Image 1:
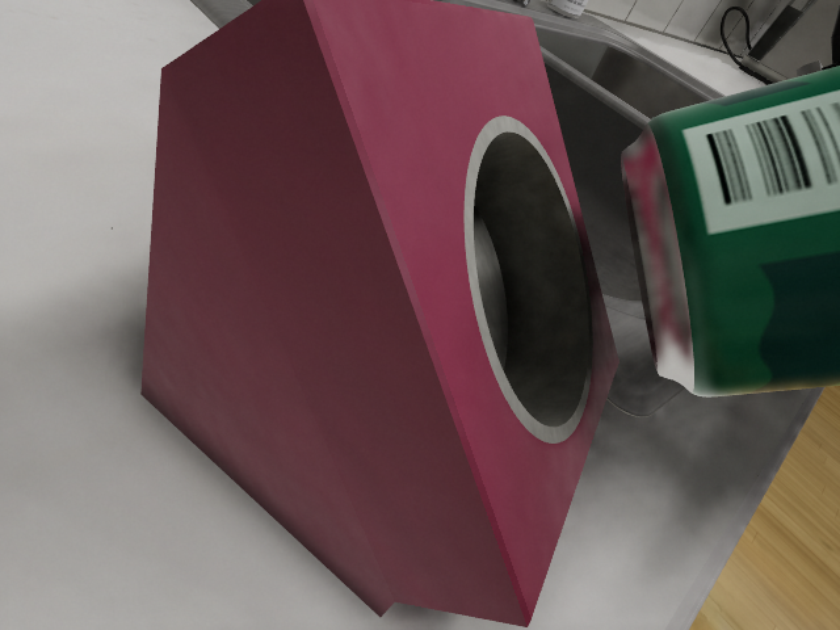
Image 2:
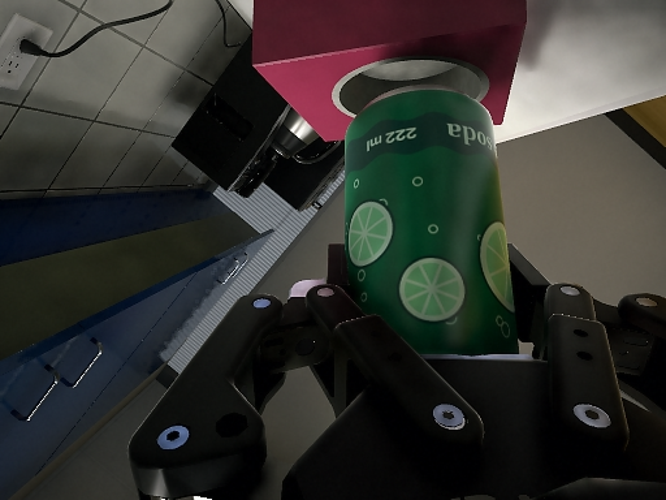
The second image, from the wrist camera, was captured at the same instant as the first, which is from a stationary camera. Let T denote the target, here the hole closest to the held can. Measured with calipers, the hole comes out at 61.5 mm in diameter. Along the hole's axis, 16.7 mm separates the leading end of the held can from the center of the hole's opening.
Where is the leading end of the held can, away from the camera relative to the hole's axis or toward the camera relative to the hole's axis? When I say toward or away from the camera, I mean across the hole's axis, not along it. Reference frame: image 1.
Away
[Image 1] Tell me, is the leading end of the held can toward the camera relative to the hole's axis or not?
No
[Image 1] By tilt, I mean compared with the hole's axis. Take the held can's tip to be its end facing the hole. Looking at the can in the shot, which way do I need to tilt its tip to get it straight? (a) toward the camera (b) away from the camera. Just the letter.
b
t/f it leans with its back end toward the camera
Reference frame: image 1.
false
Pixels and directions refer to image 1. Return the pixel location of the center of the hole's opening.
[543, 278]
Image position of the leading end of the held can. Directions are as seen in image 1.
[638, 264]
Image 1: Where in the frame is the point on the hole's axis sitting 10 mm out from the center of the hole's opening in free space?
[590, 269]
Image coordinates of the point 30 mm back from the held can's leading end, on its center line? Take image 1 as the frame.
[802, 235]
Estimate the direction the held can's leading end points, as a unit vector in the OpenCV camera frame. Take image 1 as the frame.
[-0.92, 0.16, 0.36]
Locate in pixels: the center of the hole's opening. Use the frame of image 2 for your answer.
[408, 96]
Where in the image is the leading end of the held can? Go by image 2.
[415, 121]
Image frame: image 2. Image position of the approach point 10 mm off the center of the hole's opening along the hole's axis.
[408, 118]
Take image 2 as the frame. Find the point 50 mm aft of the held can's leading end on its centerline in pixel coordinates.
[422, 237]
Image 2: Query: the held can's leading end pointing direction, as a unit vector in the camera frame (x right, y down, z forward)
[0.01, -0.96, 0.29]
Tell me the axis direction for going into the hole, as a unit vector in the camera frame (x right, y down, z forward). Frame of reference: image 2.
[0.01, -1.00, 0.08]
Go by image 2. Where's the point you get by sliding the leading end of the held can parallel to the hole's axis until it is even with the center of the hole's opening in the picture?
[415, 82]
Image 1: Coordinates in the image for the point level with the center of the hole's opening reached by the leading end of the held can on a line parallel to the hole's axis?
[562, 277]
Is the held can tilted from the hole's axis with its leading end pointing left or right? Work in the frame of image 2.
Left
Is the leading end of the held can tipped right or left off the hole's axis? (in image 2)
Left
